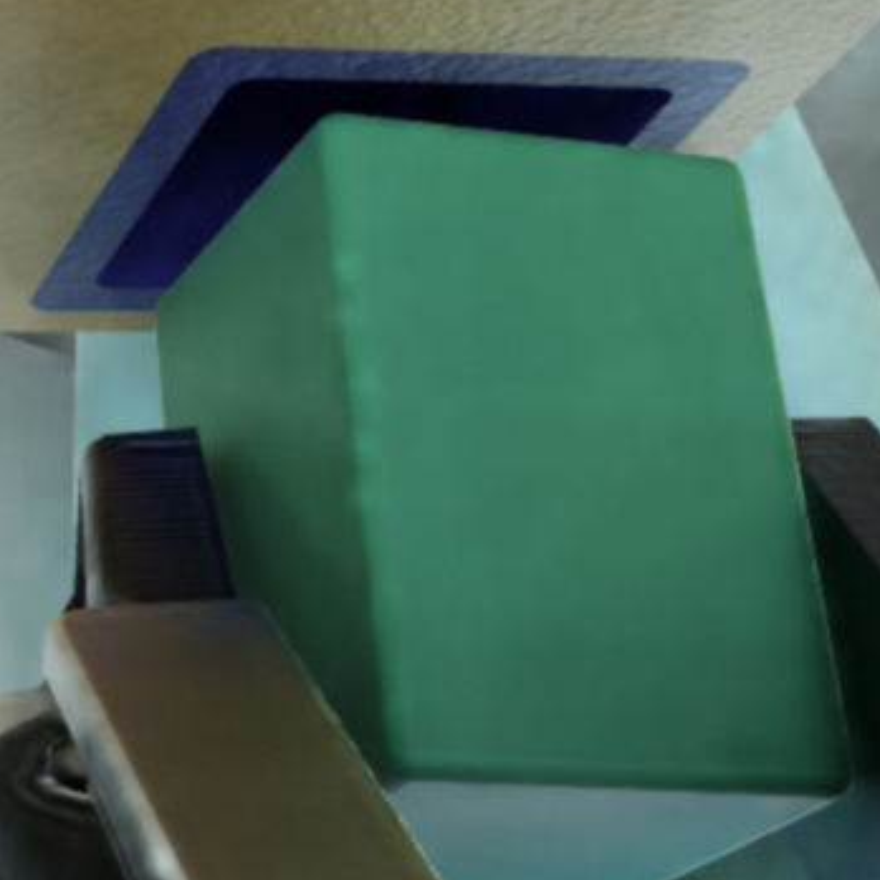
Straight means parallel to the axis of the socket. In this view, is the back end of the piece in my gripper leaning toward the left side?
Yes
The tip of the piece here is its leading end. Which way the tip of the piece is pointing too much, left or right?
It points too much to the right.
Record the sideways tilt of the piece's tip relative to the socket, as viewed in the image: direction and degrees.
Right, 4°
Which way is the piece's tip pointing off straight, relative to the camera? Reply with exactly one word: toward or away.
away
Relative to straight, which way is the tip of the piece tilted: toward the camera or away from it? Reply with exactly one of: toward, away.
away
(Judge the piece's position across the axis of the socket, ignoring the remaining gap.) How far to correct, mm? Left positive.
3.1 mm
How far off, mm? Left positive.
-3.1 mm
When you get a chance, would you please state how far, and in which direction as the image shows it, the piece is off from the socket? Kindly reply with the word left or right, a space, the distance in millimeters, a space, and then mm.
right 3.1 mm
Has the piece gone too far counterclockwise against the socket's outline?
No
